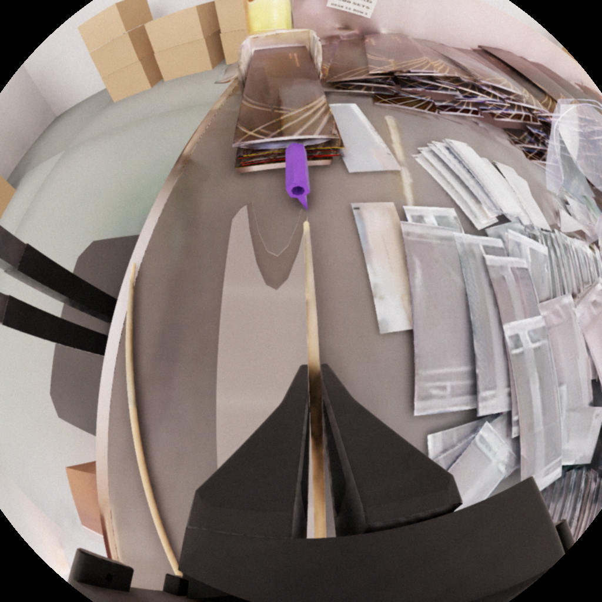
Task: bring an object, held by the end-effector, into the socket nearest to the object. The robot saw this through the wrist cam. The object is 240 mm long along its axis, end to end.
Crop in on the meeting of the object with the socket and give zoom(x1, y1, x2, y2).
zoom(230, 170, 330, 270)
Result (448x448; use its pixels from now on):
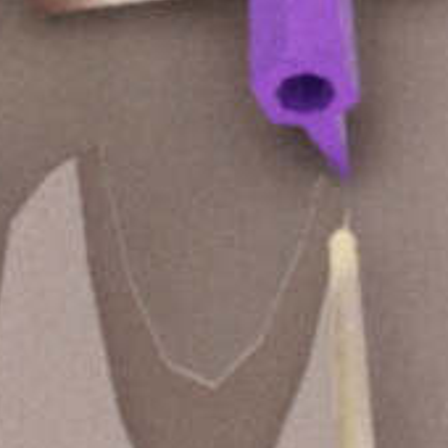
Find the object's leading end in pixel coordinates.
[342, 234]
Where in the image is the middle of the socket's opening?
[305, 93]
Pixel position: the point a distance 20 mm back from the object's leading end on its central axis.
[349, 356]
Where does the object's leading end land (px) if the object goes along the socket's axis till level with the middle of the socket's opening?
[333, 99]
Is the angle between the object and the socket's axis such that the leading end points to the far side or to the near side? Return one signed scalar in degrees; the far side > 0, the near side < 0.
+5
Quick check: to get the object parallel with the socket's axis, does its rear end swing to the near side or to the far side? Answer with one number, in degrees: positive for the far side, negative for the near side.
+5
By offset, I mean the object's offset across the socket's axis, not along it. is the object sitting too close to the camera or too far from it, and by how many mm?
too far from the camera, 2 mm
